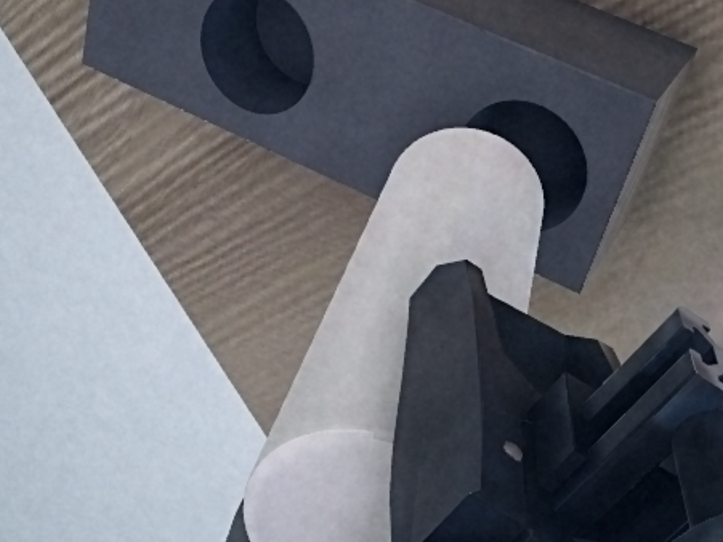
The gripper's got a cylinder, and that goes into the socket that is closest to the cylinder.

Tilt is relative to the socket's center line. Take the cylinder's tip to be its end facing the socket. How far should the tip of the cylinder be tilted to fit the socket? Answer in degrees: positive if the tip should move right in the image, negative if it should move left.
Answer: +14°
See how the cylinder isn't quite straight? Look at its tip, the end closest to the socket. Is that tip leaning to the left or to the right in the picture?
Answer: Left
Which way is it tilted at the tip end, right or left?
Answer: left
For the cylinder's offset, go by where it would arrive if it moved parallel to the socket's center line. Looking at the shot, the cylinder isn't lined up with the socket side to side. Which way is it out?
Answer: Right
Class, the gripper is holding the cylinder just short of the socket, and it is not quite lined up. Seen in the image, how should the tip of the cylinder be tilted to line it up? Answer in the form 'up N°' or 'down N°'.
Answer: down 4°
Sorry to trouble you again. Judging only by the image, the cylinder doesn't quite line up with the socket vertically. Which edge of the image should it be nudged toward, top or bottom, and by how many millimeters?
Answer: Bottom, 7.2 mm
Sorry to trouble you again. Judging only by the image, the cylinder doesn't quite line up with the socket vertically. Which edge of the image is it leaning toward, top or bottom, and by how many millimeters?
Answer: Top, 7.2 mm
